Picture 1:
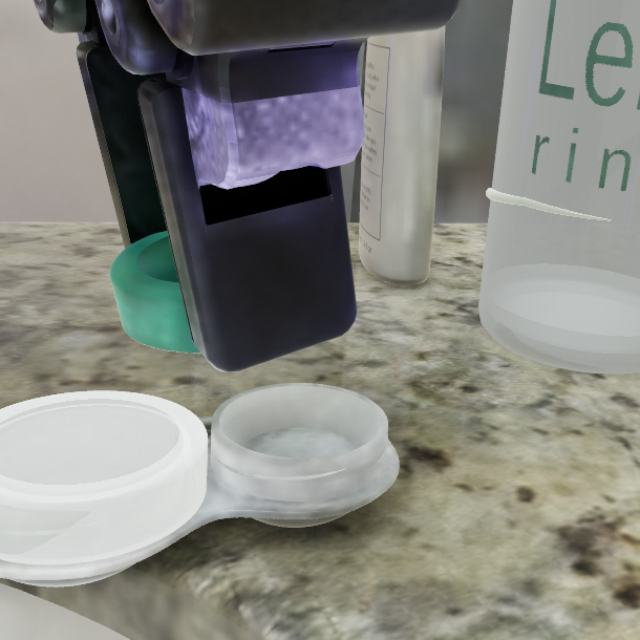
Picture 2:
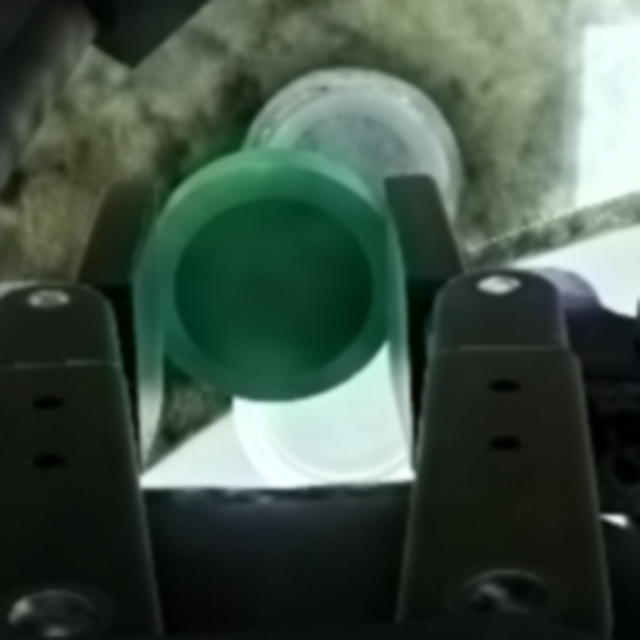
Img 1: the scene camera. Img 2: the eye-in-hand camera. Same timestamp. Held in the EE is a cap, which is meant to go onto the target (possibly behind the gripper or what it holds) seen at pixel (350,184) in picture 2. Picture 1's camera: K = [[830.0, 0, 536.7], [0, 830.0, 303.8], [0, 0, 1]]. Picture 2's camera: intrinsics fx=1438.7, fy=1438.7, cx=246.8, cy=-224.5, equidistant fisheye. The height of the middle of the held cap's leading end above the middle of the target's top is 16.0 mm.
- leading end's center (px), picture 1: (231, 304)
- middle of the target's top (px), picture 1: (302, 417)
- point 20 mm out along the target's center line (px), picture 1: (310, 298)
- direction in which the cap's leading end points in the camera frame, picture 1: [-0.01, 0.90, 0.44]
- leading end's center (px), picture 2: (272, 264)
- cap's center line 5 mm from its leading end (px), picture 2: (273, 278)
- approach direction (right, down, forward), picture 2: [0.03, 0.17, 0.98]
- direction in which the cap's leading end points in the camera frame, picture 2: [0.01, -0.02, 1.00]
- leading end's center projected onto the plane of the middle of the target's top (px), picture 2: (274, 244)
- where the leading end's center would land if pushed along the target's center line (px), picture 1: (227, 398)
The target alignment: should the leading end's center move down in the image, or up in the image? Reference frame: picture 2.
up
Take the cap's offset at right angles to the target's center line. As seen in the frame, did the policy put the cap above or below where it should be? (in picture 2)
Below
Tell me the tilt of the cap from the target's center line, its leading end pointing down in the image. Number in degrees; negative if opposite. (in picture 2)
-11
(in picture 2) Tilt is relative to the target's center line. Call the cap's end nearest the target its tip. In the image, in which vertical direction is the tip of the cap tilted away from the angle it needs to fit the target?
Up
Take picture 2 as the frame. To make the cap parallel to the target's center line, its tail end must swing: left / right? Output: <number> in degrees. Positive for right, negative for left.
-2
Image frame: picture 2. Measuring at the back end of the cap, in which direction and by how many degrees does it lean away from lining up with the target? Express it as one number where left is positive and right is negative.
-2°
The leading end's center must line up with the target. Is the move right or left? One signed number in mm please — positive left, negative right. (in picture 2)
-10.2
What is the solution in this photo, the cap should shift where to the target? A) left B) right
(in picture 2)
B
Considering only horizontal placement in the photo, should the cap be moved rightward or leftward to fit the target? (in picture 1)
It should be moved rightward.
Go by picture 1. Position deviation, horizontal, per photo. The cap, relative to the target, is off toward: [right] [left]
Left
